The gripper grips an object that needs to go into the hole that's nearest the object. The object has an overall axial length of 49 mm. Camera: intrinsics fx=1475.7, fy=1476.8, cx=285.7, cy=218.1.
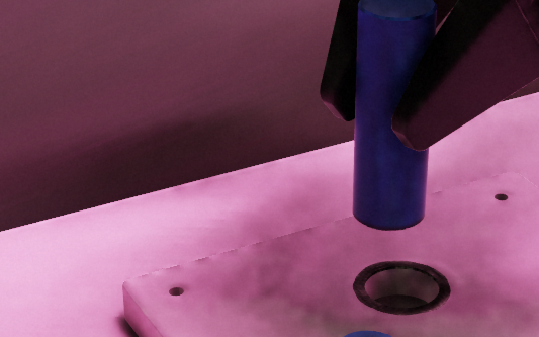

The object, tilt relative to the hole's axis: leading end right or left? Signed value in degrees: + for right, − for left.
-0.1
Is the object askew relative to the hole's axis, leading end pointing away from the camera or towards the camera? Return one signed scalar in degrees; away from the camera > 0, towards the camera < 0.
-0.6
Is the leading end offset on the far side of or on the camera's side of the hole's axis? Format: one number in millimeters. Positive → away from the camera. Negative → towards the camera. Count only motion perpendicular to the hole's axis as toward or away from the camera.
-3
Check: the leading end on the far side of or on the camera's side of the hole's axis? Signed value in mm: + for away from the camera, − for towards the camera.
-3
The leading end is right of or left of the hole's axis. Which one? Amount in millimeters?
4 mm left
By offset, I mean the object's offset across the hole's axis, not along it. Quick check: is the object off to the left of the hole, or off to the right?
It's off to the left.
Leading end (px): x=388, y=213
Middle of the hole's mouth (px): x=401, y=286
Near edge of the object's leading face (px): x=387, y=232
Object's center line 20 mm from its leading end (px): x=392, y=132
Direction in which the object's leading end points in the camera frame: [0.00, 0.86, 0.51]
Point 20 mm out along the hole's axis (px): x=405, y=211
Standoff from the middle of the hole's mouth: 21 mm
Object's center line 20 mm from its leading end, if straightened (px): x=391, y=132
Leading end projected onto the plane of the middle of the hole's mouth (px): x=385, y=292
